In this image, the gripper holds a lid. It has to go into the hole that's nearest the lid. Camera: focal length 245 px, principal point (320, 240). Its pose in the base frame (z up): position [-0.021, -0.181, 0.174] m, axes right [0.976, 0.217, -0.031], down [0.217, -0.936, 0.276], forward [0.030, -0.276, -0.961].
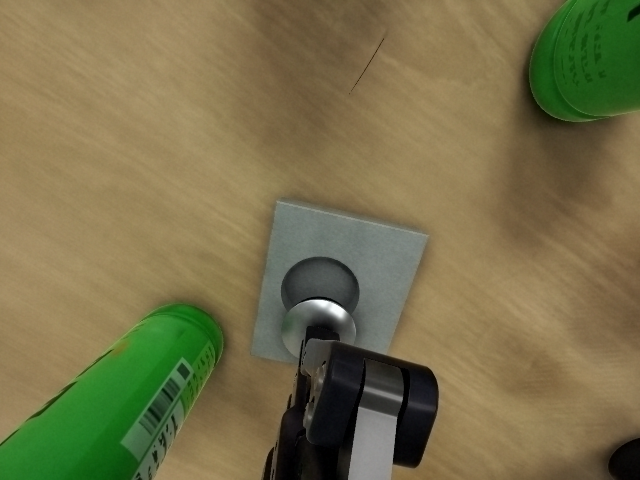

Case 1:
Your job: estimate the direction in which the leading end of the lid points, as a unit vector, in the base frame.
[-0.01, -0.01, -1.00]
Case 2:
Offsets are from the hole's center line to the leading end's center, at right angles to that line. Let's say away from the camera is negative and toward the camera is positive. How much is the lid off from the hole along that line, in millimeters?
-24.2 mm
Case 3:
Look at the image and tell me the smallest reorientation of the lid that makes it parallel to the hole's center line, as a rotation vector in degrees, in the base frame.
[1, -1, 0]
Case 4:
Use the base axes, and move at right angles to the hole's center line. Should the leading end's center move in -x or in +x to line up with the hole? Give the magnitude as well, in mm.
4.5 mm -x
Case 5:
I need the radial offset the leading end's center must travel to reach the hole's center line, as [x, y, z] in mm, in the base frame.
[-4.5, 23.8, 0.0]
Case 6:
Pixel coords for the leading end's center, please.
(318, 325)
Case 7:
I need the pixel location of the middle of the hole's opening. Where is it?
(320, 293)
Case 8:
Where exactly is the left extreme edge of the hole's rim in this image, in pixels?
(280, 291)
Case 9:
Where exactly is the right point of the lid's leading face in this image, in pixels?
(351, 327)
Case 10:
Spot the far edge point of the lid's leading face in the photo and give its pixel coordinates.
(317, 352)
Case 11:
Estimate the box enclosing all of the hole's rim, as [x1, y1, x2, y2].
[280, 256, 359, 327]
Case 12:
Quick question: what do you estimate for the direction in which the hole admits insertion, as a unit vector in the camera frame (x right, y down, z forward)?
[0.03, -0.28, 0.96]
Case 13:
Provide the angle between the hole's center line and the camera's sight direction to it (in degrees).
28
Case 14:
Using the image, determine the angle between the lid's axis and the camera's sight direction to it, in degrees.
35
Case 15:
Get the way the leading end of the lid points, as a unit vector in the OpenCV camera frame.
[0.02, -0.27, 0.96]
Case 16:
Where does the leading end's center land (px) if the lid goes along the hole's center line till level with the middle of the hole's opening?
(318, 324)
